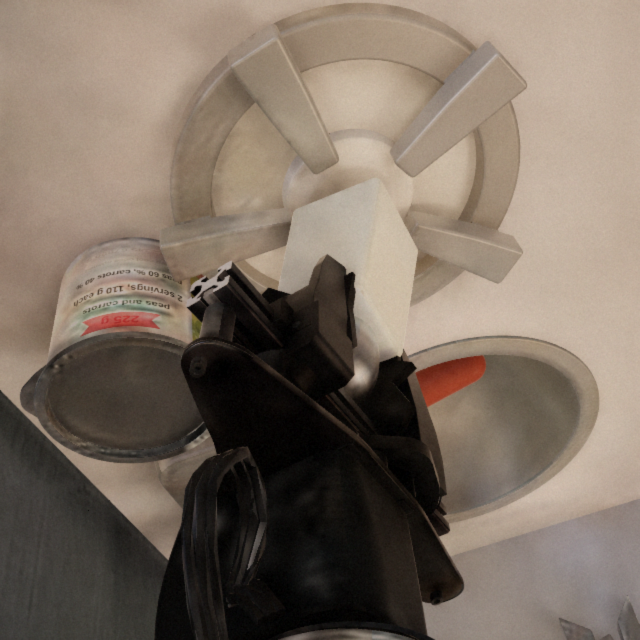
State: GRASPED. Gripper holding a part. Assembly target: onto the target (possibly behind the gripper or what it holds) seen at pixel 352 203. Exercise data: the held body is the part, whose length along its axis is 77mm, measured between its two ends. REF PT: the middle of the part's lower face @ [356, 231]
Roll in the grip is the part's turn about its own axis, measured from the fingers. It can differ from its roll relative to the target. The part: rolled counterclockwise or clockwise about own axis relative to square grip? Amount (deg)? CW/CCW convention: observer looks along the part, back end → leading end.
5° clockwise
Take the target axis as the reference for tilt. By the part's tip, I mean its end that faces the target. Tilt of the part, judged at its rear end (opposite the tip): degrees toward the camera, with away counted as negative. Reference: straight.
6°
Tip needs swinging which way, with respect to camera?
Toward the camera.
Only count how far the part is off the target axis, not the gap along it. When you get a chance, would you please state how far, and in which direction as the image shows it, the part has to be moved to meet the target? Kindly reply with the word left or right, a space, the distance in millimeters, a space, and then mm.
right 2 mm
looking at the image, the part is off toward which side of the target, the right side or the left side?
the left side
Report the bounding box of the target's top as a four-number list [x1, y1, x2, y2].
[304, 159, 399, 243]
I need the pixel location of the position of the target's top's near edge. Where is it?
[338, 163]
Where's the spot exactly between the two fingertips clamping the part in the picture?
[337, 319]
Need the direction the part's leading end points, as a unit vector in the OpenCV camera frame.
[0.14, -0.65, 0.75]
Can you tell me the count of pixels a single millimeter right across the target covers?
2.7
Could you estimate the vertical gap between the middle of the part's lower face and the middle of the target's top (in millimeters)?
19
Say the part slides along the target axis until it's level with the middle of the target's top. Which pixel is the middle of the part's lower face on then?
[345, 202]
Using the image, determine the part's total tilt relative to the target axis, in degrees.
17
